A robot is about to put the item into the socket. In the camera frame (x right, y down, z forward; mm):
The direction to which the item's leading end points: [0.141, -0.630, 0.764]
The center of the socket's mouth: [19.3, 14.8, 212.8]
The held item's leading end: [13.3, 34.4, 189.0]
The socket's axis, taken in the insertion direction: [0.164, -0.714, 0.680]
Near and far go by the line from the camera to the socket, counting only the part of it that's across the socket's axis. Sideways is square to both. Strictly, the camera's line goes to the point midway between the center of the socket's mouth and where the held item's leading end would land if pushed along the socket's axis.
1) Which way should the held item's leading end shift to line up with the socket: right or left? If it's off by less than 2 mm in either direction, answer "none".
none

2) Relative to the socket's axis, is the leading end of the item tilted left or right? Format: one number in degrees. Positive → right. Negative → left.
-1

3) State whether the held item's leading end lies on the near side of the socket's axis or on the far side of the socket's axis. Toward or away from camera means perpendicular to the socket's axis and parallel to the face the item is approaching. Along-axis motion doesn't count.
Near side

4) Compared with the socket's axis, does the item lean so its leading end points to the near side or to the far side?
Far side
